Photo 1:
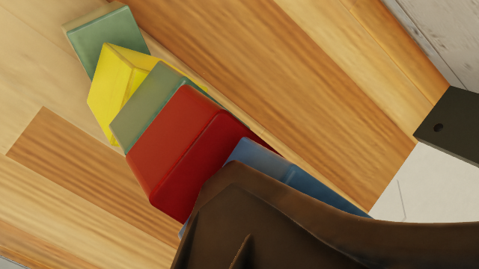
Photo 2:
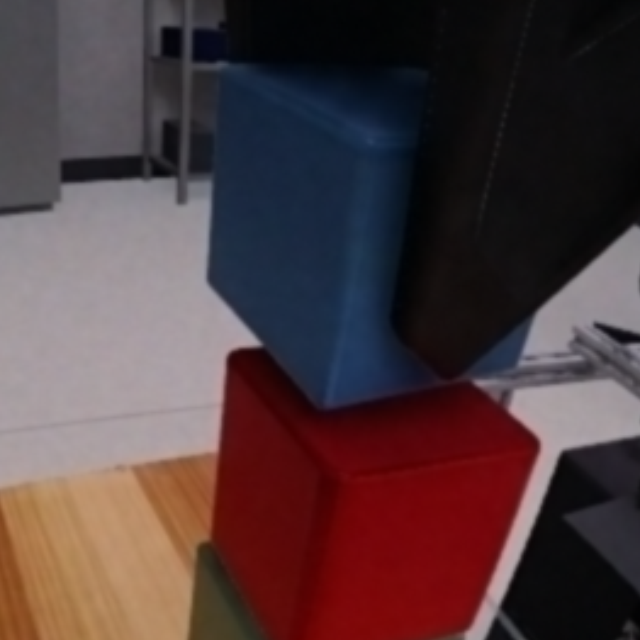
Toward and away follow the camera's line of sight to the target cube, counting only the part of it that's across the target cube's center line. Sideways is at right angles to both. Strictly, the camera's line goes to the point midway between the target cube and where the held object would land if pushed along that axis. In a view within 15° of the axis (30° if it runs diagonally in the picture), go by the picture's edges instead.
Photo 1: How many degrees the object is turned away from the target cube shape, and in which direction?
4° counterclockwise

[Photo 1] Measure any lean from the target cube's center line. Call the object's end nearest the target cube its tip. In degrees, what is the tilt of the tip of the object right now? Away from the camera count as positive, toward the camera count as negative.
+8°

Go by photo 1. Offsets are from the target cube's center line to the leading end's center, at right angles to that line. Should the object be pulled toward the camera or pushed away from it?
pulled
